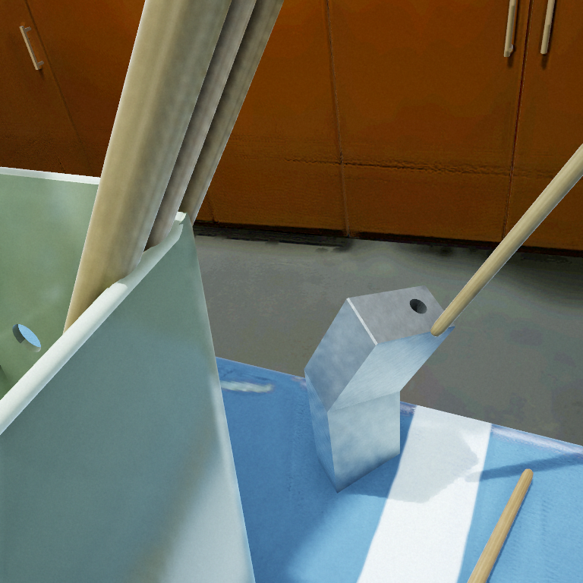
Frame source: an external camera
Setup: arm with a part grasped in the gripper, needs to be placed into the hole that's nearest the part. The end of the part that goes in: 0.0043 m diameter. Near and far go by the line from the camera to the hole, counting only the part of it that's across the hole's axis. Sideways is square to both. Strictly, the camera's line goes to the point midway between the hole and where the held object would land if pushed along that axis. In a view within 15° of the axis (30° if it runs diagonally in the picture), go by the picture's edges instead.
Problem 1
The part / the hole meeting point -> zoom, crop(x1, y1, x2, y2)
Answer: crop(380, 260, 540, 420)
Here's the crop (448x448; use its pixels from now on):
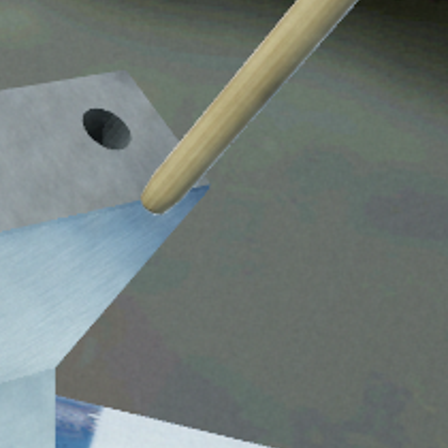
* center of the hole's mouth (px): (106, 129)
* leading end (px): (149, 208)
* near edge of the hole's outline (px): (96, 142)
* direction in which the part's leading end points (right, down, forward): [-0.49, 0.74, 0.46]
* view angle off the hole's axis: 52 degrees
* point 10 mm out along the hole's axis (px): (152, 68)
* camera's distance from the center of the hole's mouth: 17.3 cm
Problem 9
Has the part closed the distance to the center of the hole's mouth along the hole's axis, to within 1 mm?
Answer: yes
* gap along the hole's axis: 0.5 mm
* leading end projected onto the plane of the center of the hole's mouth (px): (146, 211)
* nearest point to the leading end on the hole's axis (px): (109, 125)
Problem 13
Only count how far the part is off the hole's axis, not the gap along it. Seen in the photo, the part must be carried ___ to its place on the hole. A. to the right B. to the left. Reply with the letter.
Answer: B
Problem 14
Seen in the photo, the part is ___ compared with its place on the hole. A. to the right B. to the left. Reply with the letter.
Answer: A
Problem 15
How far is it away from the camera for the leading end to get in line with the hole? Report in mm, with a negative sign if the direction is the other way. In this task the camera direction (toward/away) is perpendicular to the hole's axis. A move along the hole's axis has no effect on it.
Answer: 7.1
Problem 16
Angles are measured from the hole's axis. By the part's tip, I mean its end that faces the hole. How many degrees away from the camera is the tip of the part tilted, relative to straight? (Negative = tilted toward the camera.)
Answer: -17°
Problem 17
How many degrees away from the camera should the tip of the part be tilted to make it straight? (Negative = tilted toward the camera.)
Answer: 17°
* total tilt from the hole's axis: 17 degrees
